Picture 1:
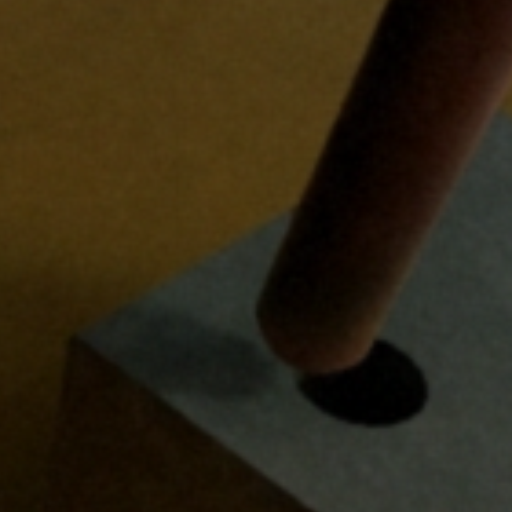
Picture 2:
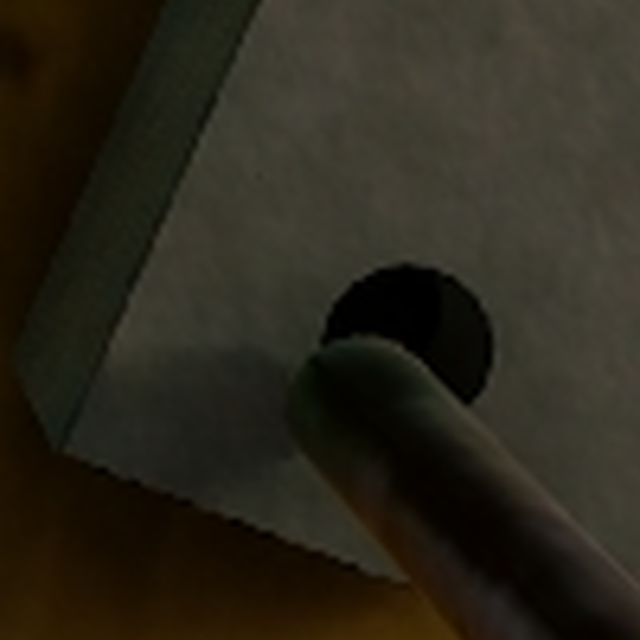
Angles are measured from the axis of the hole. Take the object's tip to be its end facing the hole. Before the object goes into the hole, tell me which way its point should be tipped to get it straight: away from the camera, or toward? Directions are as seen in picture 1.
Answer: Toward
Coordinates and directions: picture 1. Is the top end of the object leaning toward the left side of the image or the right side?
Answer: Right side
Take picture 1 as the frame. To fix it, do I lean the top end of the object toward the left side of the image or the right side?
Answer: Left side
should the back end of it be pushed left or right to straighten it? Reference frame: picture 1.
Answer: left
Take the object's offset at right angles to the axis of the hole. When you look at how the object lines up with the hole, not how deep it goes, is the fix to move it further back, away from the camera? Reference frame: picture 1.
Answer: Yes
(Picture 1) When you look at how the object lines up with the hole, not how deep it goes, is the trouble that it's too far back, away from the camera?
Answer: No
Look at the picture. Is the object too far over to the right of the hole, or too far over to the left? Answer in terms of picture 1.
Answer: left
